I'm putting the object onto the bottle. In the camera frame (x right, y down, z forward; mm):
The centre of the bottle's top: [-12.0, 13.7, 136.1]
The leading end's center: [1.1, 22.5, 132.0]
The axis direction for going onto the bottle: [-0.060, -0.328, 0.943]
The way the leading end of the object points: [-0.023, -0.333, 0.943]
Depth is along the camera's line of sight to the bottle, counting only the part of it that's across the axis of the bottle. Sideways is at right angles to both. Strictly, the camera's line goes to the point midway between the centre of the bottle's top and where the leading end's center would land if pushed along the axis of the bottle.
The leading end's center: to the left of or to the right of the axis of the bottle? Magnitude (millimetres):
12.5 mm right

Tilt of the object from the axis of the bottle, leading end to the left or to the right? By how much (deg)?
2 degrees right

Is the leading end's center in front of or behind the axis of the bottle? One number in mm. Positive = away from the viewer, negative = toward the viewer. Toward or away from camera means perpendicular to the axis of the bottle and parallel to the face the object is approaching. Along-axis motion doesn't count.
+7.4

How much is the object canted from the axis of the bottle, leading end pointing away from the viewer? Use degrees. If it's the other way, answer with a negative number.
0
